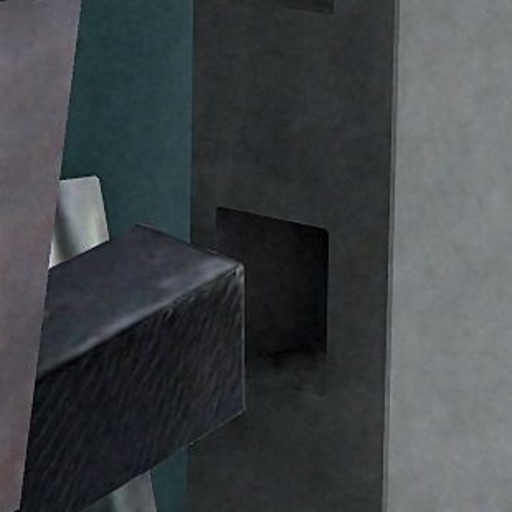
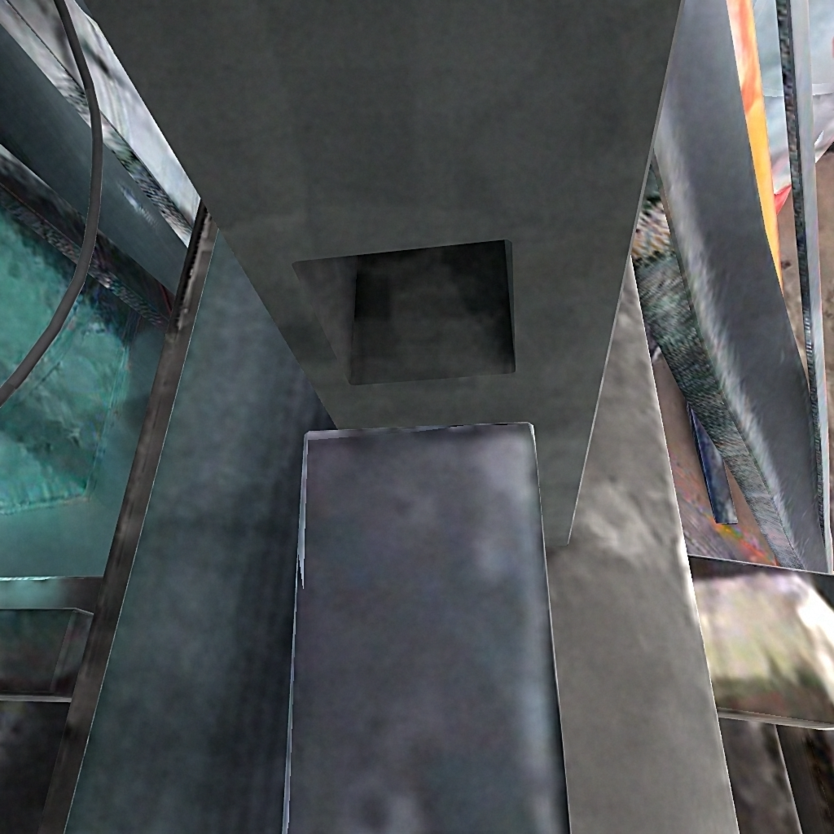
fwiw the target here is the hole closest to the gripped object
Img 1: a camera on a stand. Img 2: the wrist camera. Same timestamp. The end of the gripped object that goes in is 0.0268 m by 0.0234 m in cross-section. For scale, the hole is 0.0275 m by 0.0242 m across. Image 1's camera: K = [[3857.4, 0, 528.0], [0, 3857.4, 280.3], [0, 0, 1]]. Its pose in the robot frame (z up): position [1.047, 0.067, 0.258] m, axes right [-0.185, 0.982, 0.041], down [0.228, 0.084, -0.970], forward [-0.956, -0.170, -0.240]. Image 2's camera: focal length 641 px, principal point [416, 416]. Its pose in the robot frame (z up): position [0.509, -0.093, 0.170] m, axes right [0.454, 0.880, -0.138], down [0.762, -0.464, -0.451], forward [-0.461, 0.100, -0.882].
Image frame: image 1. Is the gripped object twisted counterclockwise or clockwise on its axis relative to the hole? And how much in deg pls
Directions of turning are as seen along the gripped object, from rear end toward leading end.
10° clockwise
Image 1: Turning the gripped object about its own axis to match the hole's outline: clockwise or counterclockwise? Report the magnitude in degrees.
10° counterclockwise
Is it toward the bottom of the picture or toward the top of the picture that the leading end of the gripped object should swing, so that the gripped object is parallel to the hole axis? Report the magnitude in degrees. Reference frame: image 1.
11° down
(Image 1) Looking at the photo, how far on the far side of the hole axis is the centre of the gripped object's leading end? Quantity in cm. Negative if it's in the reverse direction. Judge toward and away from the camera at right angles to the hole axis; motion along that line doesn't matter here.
-0.02
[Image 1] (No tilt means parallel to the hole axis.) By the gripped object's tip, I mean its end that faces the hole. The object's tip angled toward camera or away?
toward
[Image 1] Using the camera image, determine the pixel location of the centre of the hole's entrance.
[270, 300]
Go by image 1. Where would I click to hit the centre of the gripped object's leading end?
[195, 315]
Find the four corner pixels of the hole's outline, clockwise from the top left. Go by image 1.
[215, 205], [329, 229], [325, 397], [213, 370]
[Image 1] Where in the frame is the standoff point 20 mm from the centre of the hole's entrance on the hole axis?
[185, 322]
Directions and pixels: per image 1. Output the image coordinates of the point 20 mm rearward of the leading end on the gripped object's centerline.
[106, 364]
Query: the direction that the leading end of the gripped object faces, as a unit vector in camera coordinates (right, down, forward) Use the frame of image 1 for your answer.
[0.62, -0.37, 0.69]
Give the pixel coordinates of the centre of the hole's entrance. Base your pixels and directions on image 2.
[417, 324]
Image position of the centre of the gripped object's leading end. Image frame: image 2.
[416, 450]
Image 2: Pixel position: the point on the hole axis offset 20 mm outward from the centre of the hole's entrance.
[417, 471]
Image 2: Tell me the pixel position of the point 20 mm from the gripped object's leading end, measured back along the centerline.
[419, 637]
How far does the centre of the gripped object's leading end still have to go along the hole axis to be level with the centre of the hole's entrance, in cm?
1.77 cm
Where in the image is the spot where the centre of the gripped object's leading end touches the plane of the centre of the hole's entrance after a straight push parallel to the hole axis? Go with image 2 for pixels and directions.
[416, 321]
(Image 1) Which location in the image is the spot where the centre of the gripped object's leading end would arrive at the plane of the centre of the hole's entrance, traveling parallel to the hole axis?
[270, 296]
